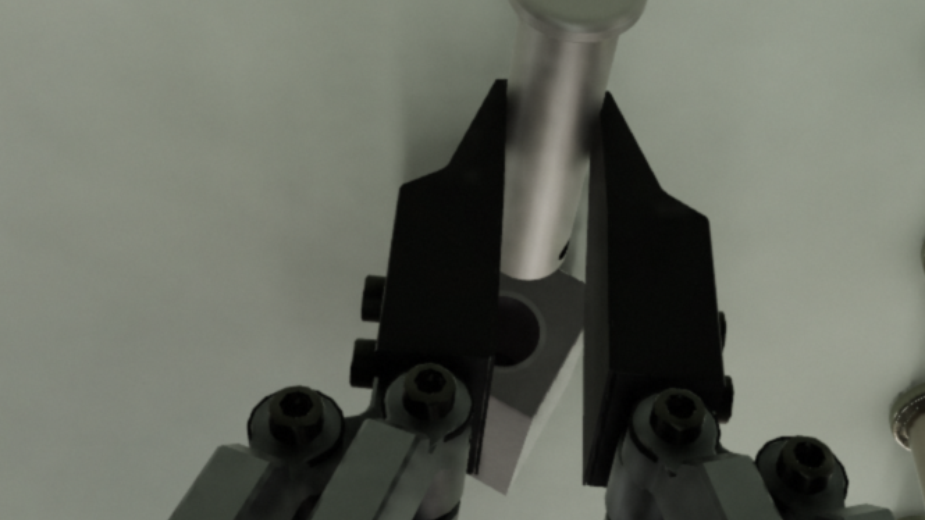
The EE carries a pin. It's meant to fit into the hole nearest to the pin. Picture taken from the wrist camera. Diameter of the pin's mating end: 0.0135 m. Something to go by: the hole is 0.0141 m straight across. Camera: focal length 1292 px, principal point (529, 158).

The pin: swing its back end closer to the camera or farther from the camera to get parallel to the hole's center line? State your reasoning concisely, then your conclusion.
If it were straight, the pin would be seen about 27° from end-on
It's seen about 33° from end-on
Its back end leans 33 - 27 = 6° farther from the camera, so its leading end points closer to the camera
Final answer: Closer
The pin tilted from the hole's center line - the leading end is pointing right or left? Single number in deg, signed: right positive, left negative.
2
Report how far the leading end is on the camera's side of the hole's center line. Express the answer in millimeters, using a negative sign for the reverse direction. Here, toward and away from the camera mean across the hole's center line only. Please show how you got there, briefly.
Leading end at (525, 245), hole at (502, 330)
Gap along the axis ≈ 35.2 mm
Pushed straight in, it lands at (505, 328)
Its miss has a component of 3.2 px farther from the camera
Scale that way ≈ 4.95 px/mm
Offset = 3.2 / 4.95 = 0.6 mm
Final answer: -0.6
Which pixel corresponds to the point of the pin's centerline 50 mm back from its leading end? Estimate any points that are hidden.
(564, 44)
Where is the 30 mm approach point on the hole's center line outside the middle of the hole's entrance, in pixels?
(519, 262)
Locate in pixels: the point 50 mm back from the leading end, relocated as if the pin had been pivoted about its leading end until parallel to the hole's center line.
(567, 77)
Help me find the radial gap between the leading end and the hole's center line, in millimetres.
0.7 mm
